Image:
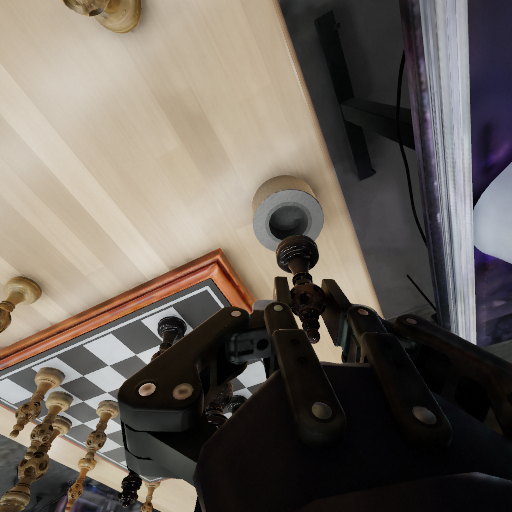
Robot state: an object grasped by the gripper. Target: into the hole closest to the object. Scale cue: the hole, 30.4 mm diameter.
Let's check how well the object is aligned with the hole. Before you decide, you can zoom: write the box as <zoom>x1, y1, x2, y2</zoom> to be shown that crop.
<zoom>190, 160, 390, 360</zoom>
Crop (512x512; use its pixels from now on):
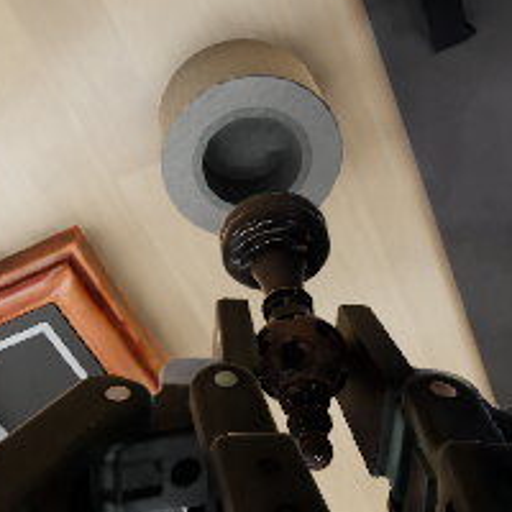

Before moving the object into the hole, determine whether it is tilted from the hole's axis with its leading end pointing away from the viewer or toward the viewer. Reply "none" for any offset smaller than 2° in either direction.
Toward

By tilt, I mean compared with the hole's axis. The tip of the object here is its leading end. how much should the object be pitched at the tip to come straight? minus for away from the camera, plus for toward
-9°

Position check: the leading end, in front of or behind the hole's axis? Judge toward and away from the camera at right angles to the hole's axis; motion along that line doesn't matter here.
Behind

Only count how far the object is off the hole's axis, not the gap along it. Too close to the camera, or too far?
Too far.

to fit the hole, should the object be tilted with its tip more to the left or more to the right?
left

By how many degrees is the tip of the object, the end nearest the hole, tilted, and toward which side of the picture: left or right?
3° to the right

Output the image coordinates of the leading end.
[271, 231]

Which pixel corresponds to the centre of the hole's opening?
[251, 163]

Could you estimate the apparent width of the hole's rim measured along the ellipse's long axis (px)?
101 px

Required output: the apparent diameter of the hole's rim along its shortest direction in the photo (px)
89 px

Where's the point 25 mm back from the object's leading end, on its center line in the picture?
[285, 300]

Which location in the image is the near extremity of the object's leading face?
[259, 191]

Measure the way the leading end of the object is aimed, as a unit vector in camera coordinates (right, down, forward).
[-0.03, -0.67, 0.74]

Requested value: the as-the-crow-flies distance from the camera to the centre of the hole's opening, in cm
22.1 cm

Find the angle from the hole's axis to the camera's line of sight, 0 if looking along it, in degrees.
27°

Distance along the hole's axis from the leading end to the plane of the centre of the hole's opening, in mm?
36.2 mm

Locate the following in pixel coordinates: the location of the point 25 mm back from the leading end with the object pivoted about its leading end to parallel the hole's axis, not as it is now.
[287, 287]

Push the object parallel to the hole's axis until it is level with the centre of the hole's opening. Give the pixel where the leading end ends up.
[253, 169]

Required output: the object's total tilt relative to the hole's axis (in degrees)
9°
